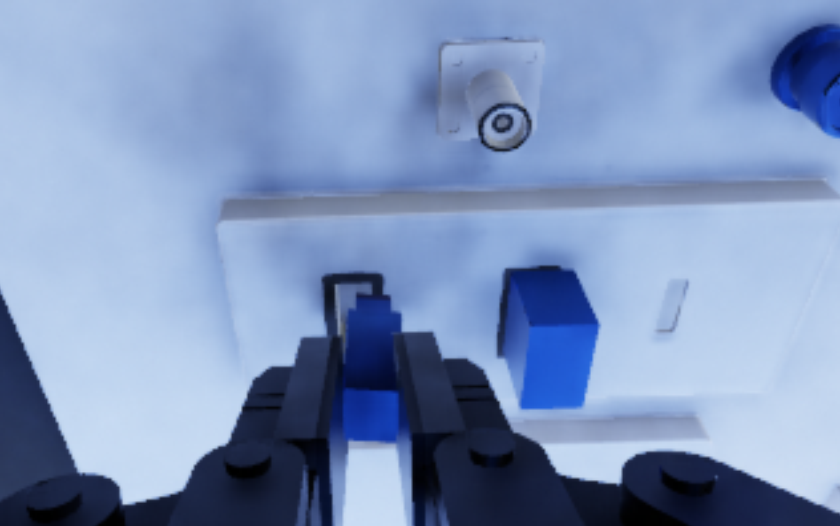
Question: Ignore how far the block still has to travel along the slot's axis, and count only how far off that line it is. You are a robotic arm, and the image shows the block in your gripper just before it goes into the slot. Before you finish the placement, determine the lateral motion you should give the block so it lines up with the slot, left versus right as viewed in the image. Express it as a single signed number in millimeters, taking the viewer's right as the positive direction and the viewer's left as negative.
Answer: -2.9 mm
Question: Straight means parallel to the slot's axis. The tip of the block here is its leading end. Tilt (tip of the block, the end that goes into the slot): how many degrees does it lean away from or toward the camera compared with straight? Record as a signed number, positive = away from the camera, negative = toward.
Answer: 13°
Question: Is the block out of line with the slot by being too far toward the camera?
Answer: Yes
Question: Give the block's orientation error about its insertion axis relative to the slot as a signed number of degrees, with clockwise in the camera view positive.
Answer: 6°
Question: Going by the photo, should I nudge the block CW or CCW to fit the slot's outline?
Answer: Nudge it 6° CCW.
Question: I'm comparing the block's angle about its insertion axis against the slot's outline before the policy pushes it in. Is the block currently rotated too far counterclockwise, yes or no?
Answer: No.
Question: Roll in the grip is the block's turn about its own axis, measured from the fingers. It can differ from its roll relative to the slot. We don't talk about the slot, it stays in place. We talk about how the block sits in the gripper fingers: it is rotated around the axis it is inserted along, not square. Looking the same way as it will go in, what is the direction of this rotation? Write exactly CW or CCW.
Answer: CW
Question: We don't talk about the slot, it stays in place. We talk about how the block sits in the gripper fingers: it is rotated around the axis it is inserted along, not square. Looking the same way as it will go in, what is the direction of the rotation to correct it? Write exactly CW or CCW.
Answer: CCW
